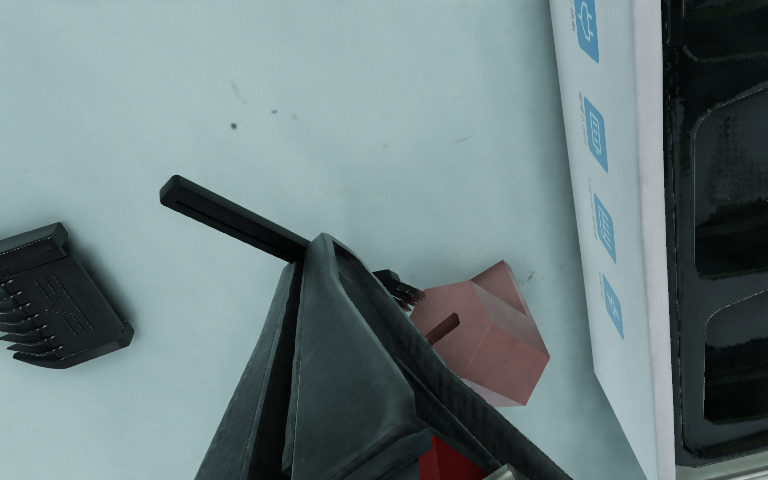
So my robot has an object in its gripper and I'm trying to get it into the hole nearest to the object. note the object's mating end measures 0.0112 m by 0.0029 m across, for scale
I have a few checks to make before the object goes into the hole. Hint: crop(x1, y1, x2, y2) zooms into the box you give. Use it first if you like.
crop(360, 270, 480, 390)
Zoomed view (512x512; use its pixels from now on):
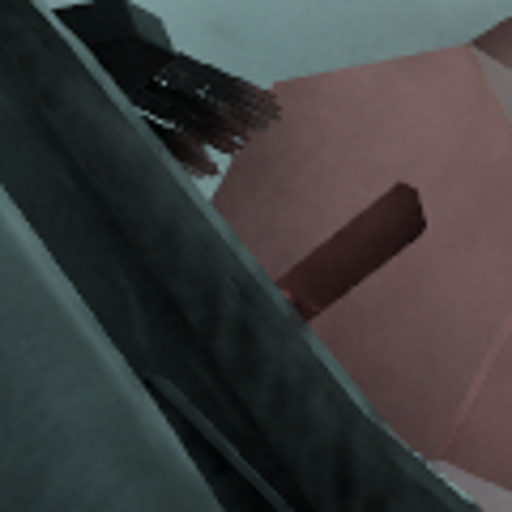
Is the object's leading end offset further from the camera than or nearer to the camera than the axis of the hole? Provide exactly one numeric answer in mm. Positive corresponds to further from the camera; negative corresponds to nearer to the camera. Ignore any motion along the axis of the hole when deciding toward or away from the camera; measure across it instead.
8.7
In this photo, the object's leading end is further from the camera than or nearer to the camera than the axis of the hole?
further
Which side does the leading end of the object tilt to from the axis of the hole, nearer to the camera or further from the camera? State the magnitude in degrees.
further, 2°
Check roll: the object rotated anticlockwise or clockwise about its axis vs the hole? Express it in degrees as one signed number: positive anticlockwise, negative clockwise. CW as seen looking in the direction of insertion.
-2
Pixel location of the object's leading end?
(225, 153)
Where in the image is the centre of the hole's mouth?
(348, 256)
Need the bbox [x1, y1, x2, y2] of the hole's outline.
[266, 174, 432, 339]
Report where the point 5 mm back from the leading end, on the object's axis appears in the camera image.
(178, 130)
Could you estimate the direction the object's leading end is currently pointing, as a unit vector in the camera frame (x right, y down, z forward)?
[0.65, 0.37, 0.67]
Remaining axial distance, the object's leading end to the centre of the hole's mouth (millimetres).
5.7 mm
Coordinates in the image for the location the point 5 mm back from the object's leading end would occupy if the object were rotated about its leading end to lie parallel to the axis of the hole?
(177, 127)
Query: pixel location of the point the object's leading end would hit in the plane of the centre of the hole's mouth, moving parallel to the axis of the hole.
(277, 181)
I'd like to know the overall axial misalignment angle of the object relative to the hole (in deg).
3°
